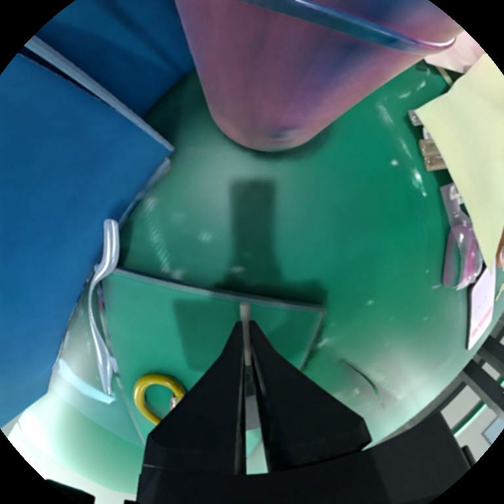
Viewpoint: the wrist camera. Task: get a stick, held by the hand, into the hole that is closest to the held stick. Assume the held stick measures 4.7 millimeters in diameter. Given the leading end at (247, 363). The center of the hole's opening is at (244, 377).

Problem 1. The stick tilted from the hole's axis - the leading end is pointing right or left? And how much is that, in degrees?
1° right

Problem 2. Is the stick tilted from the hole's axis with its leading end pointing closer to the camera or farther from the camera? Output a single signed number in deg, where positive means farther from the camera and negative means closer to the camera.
-4

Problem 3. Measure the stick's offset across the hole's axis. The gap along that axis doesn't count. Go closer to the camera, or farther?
Closer.

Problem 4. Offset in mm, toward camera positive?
-3 mm
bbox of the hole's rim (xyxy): [238, 373, 251, 382]
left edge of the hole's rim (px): (238, 377)
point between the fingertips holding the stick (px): (246, 329)
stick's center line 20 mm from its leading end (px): (246, 334)
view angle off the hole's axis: 41°
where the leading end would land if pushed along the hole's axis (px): (248, 374)
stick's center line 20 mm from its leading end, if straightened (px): (247, 335)
